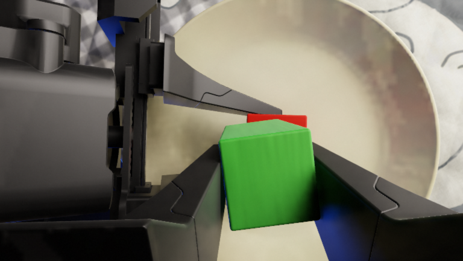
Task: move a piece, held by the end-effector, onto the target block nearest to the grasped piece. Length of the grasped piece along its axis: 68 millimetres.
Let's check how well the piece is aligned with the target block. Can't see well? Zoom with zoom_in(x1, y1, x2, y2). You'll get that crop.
zoom_in(180, 80, 340, 240)
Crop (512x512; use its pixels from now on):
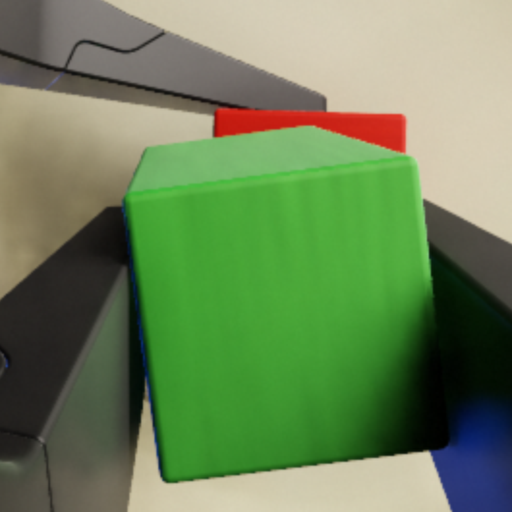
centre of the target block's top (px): (306, 207)
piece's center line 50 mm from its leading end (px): (269, 284)
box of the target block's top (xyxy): [206, 107, 408, 309]
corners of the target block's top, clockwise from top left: (212, 107), (408, 112), (402, 309), (206, 300)
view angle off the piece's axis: 9°
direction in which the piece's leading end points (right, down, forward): [0.01, -0.08, 1.00]
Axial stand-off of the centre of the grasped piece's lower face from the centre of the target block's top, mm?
Can't tell exactly when looking along the axis: roughly 0 to 9 mm. A side view would help.
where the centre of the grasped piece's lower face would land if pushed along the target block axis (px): (240, 220)
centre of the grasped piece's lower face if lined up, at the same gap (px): (307, 208)
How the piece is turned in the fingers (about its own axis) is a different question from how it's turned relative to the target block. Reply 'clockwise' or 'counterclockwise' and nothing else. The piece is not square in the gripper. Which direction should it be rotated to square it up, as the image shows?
clockwise
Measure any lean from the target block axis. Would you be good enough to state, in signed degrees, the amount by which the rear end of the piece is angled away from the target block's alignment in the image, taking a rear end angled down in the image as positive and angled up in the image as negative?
+5°
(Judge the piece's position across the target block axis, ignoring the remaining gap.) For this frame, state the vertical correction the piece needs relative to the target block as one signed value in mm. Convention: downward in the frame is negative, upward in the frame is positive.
+2 mm
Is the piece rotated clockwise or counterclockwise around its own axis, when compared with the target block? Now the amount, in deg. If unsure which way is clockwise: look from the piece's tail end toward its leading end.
counterclockwise, 9°
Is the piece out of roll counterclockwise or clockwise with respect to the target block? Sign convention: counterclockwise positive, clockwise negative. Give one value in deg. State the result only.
9
